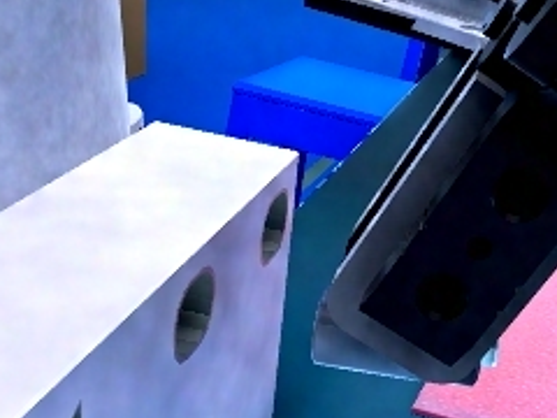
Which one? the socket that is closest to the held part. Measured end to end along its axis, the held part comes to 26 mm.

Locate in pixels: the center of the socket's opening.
(195, 314)

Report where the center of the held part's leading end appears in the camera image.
(318, 323)

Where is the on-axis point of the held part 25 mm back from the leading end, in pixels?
(488, 351)

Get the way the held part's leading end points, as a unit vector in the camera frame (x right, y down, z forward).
[-0.99, -0.16, 0.02]

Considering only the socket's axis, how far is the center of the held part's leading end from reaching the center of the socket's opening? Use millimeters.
18 mm

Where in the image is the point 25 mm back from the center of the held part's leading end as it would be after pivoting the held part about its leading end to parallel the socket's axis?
(486, 361)

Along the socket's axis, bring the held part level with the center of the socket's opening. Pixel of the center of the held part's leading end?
(203, 296)

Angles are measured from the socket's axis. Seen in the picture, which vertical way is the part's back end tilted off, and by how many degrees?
Up, 4°

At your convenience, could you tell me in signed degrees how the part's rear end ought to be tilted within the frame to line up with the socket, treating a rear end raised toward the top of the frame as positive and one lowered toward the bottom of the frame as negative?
-4°

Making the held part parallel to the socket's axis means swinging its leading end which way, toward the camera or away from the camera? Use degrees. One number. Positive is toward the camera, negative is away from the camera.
-4

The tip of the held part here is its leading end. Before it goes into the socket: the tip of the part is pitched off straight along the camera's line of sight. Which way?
Toward the lens
